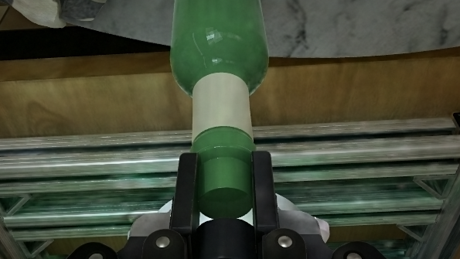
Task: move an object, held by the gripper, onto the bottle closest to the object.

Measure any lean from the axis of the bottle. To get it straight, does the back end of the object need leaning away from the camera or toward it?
Away from the camera

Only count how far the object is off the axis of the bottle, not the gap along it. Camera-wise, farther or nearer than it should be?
Farther
